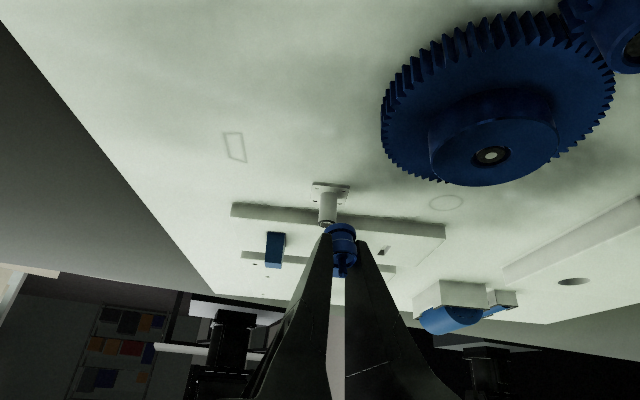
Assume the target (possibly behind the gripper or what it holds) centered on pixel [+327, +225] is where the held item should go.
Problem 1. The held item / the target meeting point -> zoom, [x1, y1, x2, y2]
[290, 200, 400, 310]
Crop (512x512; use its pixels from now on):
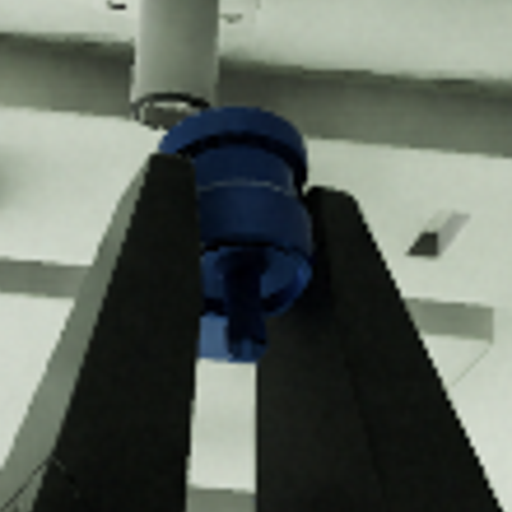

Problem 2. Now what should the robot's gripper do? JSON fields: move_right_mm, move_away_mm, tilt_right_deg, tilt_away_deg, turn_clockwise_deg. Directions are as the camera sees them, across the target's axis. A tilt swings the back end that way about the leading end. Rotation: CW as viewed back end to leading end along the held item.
{"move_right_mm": -5.9, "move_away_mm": 0.1, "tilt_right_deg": -5, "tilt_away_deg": 16, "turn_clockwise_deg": 0}

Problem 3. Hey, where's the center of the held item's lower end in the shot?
x=230, y=152

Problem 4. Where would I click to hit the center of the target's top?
x=172, y=116

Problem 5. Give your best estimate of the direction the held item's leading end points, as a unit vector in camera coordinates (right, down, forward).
[-0.02, -0.70, 0.71]

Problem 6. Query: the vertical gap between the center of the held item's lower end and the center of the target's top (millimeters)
3.5 mm

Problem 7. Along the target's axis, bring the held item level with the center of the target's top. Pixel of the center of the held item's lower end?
x=232, y=119
